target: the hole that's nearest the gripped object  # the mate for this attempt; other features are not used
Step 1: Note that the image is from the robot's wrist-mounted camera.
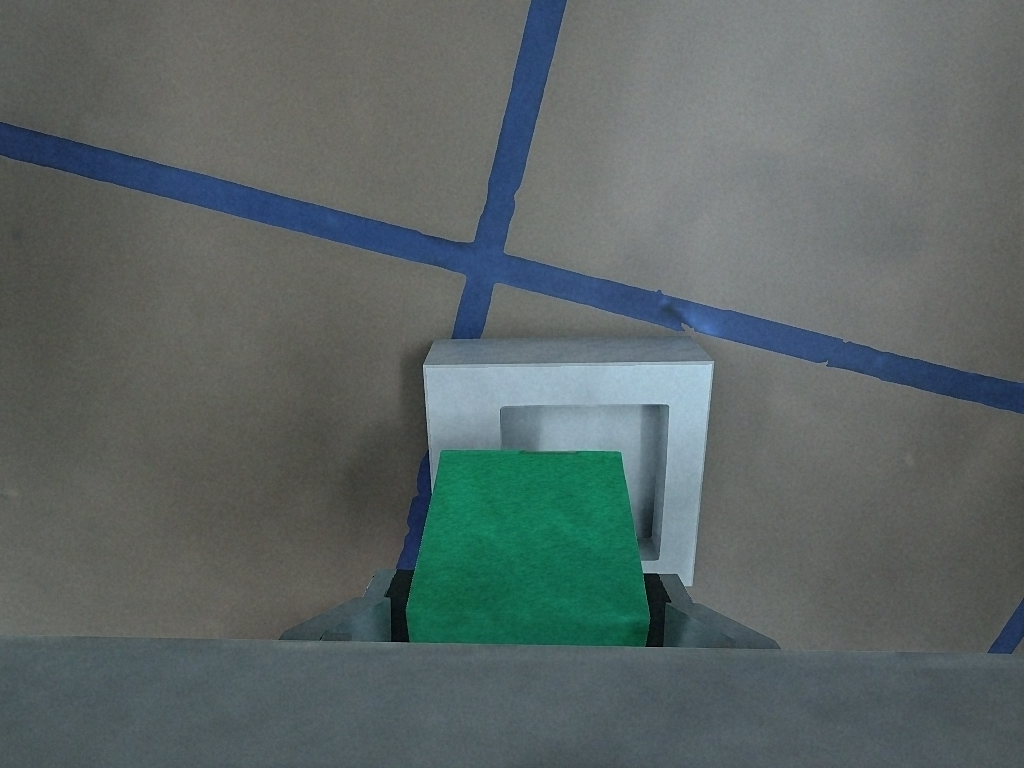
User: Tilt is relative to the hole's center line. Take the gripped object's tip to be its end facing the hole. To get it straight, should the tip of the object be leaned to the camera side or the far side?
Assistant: Lean it 11° to the far side.
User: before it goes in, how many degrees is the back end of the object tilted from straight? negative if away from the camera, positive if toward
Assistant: -11°
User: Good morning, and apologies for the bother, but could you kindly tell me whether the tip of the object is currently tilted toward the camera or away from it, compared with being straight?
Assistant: Toward
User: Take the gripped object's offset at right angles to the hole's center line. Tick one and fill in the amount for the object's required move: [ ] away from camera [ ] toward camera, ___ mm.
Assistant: Away from camera, 5.2 mm
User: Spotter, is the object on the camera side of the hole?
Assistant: Yes
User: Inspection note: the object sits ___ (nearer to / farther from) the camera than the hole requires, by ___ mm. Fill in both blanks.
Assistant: Nearer to, 5.2 mm
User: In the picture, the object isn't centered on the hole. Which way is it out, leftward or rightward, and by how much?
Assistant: Leftward, 16.7 mm
